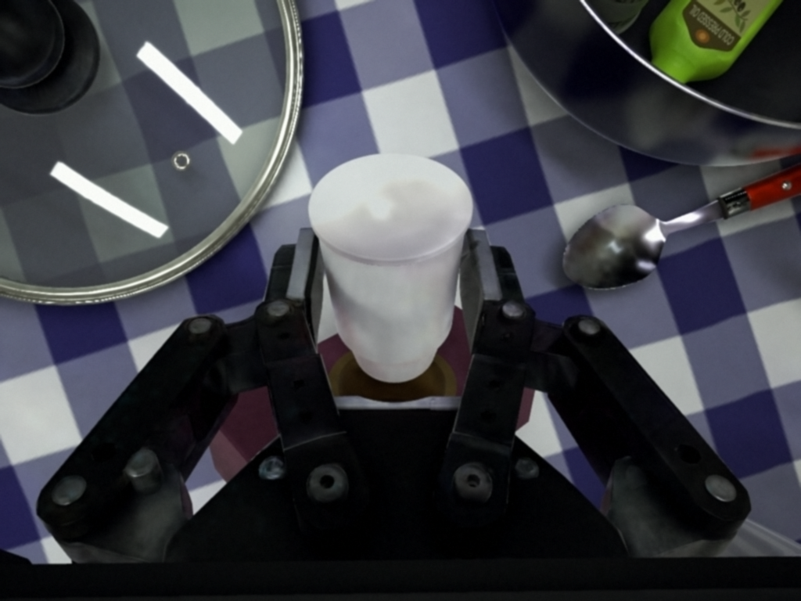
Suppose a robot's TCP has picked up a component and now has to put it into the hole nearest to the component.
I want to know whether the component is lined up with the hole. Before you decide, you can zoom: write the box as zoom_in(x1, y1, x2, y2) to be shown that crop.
zoom_in(200, 90, 590, 480)
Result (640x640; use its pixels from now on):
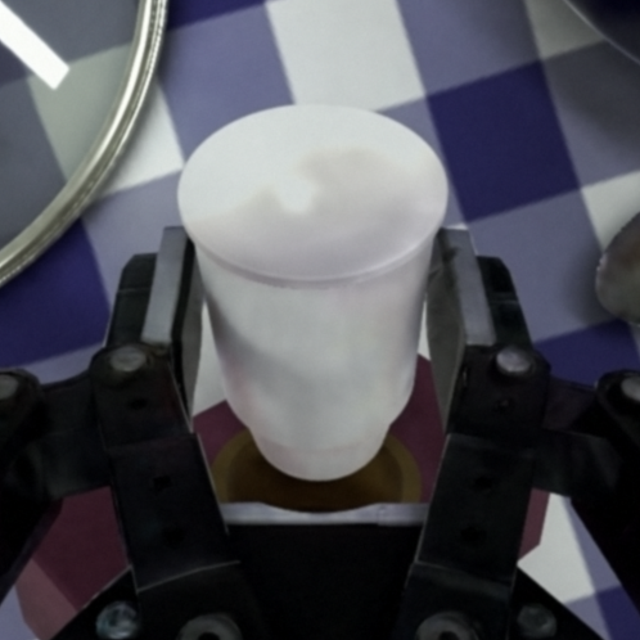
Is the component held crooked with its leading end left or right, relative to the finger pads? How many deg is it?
Right, 2 degrees
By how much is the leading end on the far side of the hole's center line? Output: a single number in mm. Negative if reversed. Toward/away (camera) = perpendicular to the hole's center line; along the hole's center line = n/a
-1
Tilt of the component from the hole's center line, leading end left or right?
Right
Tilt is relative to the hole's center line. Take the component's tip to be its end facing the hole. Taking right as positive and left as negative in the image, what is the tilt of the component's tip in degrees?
2°
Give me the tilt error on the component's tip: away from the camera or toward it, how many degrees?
Away from the camera, 12°
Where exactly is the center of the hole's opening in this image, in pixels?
[314, 480]
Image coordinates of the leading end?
[319, 430]
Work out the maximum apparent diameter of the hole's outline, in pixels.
179 px
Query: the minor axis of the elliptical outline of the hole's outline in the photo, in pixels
126 px
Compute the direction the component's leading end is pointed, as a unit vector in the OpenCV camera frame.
[0.01, 0.66, 0.75]
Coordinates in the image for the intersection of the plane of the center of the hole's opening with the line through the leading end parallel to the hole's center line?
[318, 482]
